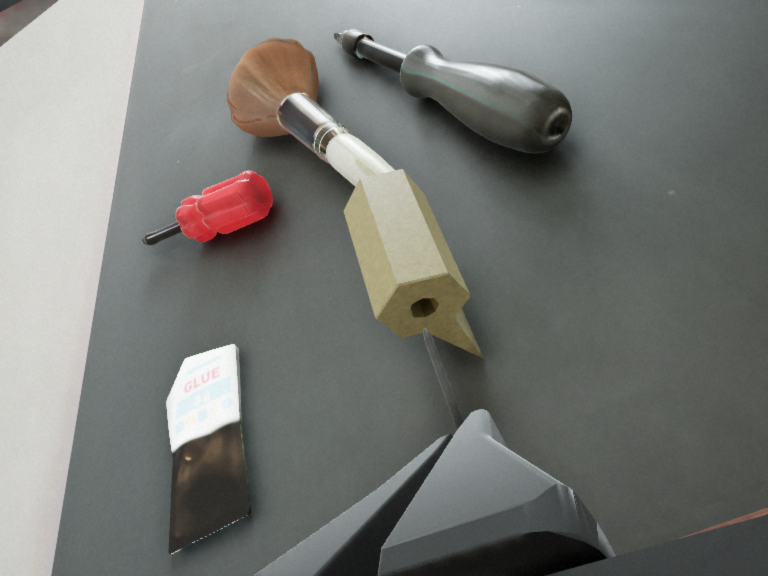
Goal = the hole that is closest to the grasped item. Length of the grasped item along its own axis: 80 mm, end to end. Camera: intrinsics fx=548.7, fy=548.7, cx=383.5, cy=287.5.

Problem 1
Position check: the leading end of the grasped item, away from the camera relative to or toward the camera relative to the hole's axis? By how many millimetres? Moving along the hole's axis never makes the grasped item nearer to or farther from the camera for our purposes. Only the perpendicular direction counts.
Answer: toward, 4.9 mm

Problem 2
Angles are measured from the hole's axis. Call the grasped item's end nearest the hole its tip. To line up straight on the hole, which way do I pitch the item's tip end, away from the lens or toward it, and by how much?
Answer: Away from the lens, 14°

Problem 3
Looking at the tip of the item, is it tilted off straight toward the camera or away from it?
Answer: Toward

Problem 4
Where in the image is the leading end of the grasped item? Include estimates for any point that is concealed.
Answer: [424, 328]

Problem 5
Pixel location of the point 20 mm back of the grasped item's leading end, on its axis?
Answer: [452, 404]

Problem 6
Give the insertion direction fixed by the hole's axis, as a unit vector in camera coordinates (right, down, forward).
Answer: [-0.24, -0.73, 0.64]

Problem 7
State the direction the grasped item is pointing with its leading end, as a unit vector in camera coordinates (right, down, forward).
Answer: [-0.29, -0.86, 0.43]

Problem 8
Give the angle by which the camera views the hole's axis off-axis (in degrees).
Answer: 54 deg

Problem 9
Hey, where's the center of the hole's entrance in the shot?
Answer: [423, 307]

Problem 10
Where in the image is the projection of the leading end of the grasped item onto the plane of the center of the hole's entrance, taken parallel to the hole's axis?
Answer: [414, 299]

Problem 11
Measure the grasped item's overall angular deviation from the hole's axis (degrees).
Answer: 14 deg
